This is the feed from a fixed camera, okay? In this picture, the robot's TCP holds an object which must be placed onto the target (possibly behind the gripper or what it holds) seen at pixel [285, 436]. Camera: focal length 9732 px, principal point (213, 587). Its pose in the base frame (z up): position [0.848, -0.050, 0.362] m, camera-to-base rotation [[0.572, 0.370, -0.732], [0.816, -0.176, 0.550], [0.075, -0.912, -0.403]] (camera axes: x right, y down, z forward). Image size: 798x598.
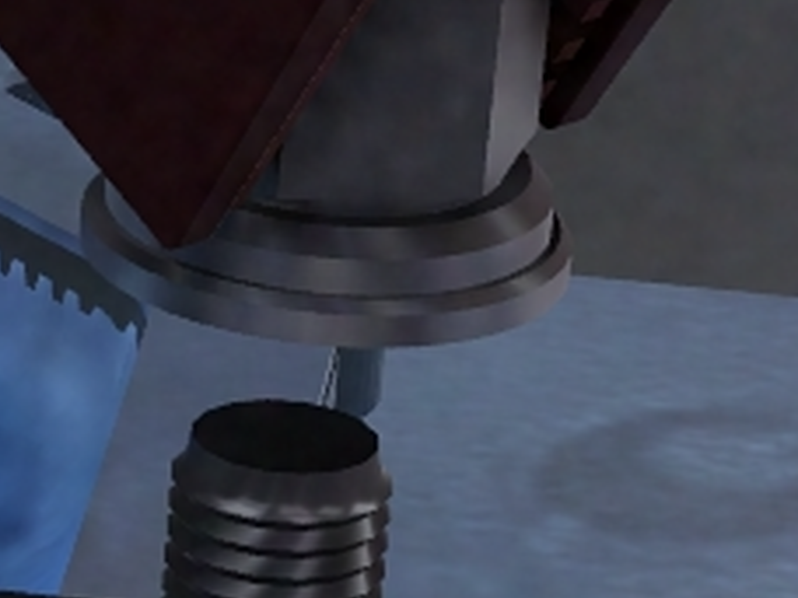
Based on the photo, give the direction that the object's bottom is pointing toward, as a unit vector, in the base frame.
[0.00, -0.01, -1.00]

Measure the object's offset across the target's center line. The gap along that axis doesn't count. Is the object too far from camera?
No

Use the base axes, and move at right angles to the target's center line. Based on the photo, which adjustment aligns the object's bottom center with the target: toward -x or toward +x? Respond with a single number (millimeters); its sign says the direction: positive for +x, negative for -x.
-5.5

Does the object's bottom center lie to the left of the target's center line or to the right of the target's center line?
Right

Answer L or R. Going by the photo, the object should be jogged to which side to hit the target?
L

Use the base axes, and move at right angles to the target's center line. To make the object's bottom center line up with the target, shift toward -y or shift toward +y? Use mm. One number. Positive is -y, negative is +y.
-2.3

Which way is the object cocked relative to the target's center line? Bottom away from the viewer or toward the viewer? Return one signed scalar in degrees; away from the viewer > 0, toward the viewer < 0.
0

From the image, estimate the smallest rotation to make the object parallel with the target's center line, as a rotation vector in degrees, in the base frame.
[1, 0, 0]

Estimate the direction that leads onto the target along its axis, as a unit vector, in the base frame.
[0.00, 0.00, -1.00]
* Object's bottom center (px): (324, 253)
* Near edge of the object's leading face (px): (316, 345)
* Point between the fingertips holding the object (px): (286, 52)
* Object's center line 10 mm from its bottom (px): (337, 110)
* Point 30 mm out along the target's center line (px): (321, 12)
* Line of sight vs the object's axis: 69 deg
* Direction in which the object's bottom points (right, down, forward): [-0.08, 0.91, 0.40]
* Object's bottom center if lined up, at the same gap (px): (303, 219)
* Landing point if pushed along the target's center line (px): (305, 472)
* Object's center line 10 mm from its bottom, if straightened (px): (336, 110)
